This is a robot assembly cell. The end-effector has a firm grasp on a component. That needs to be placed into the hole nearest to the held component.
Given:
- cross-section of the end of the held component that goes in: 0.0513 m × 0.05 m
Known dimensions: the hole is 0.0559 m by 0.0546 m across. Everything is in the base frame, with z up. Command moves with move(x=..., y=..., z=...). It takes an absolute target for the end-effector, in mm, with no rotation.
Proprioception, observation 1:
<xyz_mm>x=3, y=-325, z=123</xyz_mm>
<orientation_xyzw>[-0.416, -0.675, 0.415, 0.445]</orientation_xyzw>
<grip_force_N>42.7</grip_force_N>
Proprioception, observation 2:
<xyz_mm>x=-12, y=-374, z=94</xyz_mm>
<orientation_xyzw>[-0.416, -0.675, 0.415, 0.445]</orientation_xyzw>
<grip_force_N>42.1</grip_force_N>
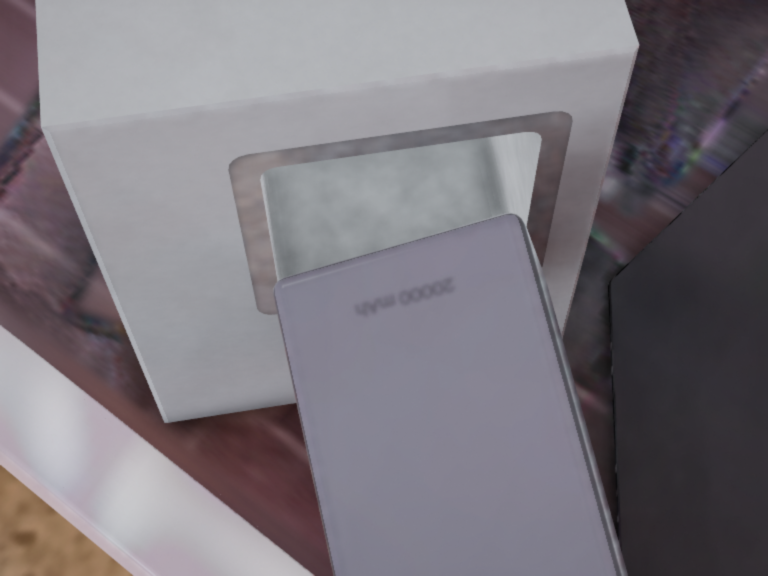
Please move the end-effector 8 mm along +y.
move(x=-12, y=-366, z=94)
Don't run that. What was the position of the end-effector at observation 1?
x=3, y=-325, z=123
